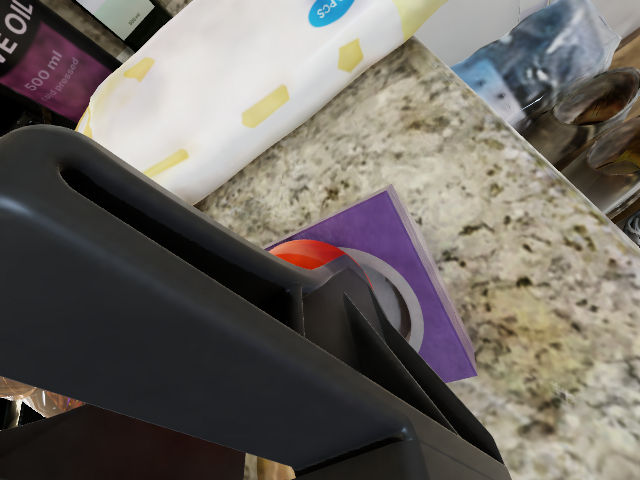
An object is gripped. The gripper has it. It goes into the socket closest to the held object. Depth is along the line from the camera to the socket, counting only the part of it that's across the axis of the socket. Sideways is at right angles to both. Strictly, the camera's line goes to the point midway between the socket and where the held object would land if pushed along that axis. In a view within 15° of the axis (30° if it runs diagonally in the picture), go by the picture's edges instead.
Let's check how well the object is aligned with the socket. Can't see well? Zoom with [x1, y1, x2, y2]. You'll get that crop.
[160, 120, 520, 480]
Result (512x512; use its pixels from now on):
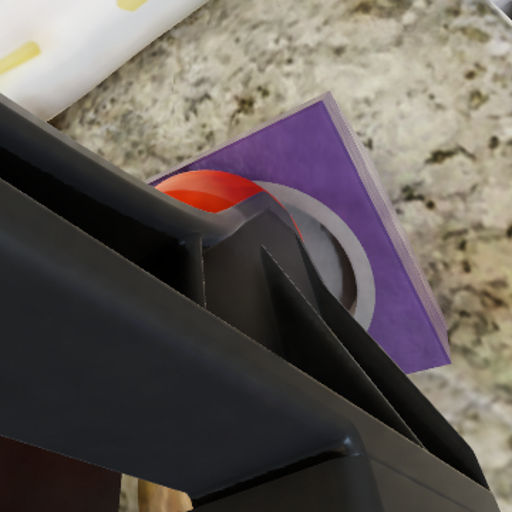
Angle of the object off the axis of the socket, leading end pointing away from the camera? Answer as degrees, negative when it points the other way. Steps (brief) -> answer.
Leading end at (213, 261)
10 mm back along its center line: (203, 275)
If it were straight, that would be at (202, 277)
The difference has a component of 2.3 px towards the camera
At about 2.95 px/mm, that's 2.3 / 2.95 = 0.8 mm
Its tail end leans asin(0.8 / 10) = 5° that way, so its leading end points away from the camera
So: +5
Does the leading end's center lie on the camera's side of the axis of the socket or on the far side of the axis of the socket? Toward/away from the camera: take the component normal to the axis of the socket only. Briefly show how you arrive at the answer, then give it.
Leading end at (213, 261), socket at (260, 285)
Gap along the axis ≈ 4.9 mm
Pushed straight in, it lands at (218, 254)
Its miss has a component of 4.3 px towards the camera
Scale that way ≈ 2.77 px/mm
Offset = 4.3 / 2.77 = 1.6 mm
So: camera's side
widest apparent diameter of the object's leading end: 190 px
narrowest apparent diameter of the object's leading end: 167 px
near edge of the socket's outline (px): (306, 212)
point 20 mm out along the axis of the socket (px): (243, 321)
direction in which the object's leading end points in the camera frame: [0.26, -0.23, 0.94]
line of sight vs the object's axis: 29 degrees
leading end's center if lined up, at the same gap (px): (256, 293)
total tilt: 4 degrees
